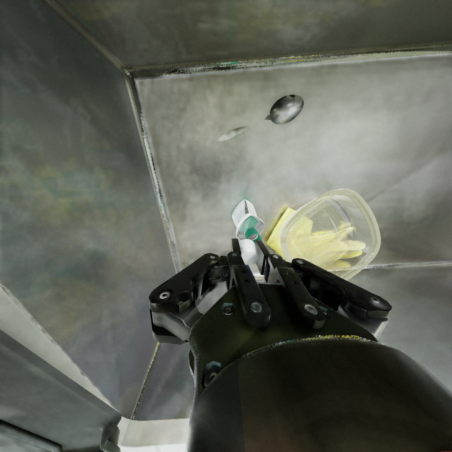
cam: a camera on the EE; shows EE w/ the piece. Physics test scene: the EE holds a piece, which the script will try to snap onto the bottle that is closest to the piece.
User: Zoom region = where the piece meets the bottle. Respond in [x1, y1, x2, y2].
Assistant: [210, 190, 310, 290]
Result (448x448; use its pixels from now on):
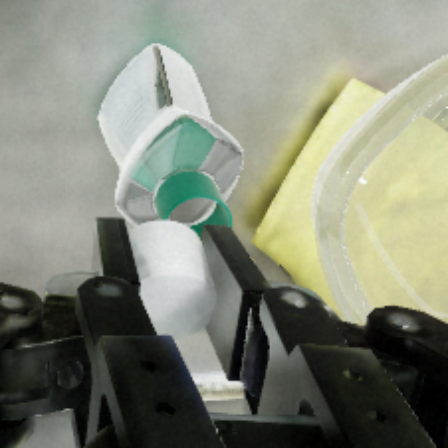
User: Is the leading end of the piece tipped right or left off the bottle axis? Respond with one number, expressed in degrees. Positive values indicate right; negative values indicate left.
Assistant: 3
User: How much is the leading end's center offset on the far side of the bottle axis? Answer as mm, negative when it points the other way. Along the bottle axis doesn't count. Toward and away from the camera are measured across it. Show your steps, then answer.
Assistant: Leading end at [157, 255], bottle at [197, 226]
Gap along the axis ≈ 22.2 mm
Pushed straight on, it lands at [146, 213]
Its miss has a component of 27.5 px to the near side
Scale that way ≈ 3.03 px/mm
Offset = 27.5 / 3.03 = 9.1 mm
Final answer: -9.1
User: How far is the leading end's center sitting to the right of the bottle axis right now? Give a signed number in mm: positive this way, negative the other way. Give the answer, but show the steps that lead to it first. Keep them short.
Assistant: Leading end at [157, 255], bottle at [197, 226]
Gap along the axis ≈ 22.2 mm
Pushed straight on, it lands at [146, 213]
Its miss has a component of 44.3 px left
Scale that way ≈ 3.53 px/mm
Offset = 44.3 / 3.53 = 12.5 mm
Final answer: -12.5
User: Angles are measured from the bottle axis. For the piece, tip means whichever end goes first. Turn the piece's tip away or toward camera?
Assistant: away
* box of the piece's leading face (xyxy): [112, 220, 203, 287]
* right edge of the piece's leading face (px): [201, 243]
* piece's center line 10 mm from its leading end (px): [163, 282]
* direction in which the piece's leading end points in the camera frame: [-0.03, -0.55, 0.83]
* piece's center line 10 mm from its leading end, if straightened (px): [163, 277]
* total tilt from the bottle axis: 10°
